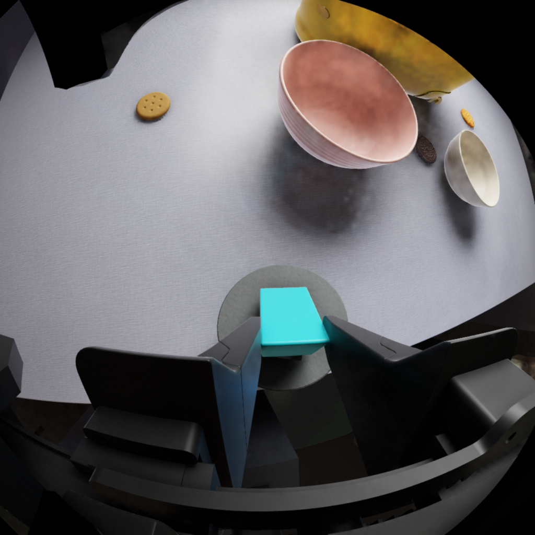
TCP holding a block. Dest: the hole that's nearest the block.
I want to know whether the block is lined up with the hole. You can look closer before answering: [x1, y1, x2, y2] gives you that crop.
[180, 240, 330, 390]
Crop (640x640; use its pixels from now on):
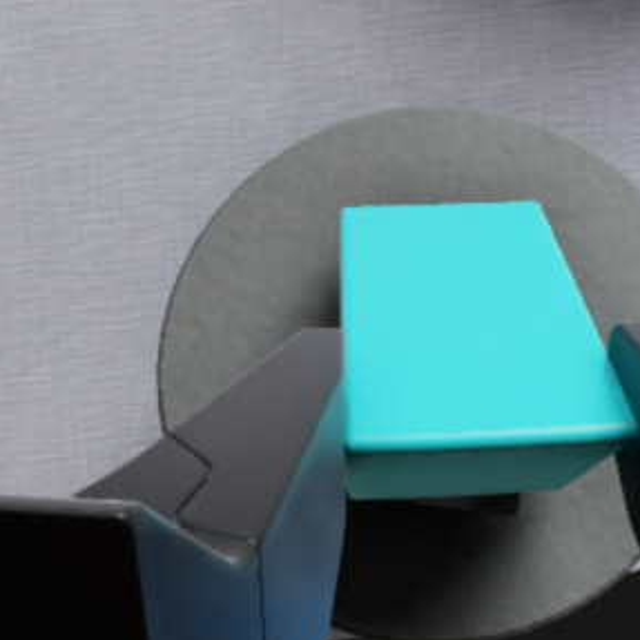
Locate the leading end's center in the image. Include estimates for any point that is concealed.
[448, 347]
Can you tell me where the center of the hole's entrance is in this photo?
[435, 358]
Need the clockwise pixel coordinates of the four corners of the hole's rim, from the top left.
[360, 210], [553, 235], [517, 516], [309, 485]
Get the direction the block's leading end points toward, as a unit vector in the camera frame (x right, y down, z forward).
[-0.01, 0.46, 0.89]
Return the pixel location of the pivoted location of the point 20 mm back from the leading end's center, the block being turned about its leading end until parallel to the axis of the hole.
[447, 304]
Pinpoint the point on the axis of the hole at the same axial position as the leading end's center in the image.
[434, 343]
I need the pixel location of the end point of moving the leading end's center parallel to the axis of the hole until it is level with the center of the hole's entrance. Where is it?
[449, 362]
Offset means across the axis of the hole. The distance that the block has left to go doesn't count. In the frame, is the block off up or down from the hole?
down
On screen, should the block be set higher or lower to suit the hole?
higher
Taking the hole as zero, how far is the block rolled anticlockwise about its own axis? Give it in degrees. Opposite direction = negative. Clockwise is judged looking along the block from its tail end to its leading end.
12
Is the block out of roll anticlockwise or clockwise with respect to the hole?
Anticlockwise
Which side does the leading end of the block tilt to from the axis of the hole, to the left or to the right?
Left
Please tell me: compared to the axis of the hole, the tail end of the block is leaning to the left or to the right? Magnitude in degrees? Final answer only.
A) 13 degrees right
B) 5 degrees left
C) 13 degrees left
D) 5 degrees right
D
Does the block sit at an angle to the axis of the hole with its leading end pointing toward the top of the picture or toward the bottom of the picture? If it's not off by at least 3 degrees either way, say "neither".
neither
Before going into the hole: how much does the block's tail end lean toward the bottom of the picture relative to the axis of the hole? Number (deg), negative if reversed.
-1
